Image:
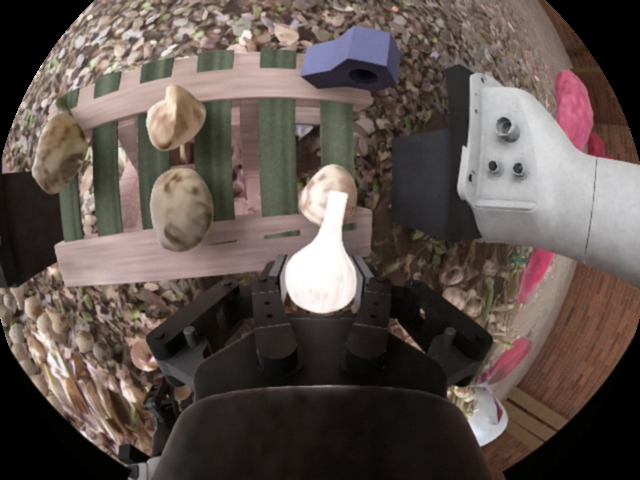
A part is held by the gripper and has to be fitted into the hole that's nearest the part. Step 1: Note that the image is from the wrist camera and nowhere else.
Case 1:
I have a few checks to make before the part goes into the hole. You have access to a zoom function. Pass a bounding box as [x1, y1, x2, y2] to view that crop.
[170, 20, 460, 310]
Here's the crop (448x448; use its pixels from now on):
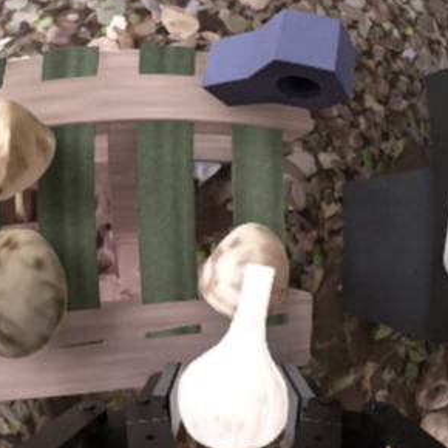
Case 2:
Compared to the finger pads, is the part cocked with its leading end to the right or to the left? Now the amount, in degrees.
Right, 10°
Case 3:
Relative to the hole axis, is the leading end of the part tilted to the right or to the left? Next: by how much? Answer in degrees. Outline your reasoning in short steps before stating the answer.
Leading end at (261, 265)
50 mm back along its center line: (236, 385)
If it were straight, that would be at (237, 385)
The difference has a component of 0.9 px to the left
At about 2.41 px/mm, that's 0.9 / 2.41 = 0.4 mm
Its rear end leans asin(0.4 / 50) = 0° that way
Final answer: 0°
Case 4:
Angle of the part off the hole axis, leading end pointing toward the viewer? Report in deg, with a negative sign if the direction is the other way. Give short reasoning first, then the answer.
If it were straight, the part would be seen about 89° from end-on
It's seen about 90° from end-on
Its rear end leans 90 - 89 = 1° away from the viewer, so its leading end points toward the viewer
Final answer: +1
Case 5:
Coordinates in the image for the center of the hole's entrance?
(298, 88)
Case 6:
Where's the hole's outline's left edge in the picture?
(275, 84)
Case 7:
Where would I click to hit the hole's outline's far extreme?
(296, 97)
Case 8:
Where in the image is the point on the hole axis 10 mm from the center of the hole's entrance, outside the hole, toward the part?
(295, 107)
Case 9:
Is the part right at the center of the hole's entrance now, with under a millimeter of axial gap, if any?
No
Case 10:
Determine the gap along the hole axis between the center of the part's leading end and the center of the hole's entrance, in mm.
78.5 mm
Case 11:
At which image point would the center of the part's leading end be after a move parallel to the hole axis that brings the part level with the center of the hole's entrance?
(293, 86)
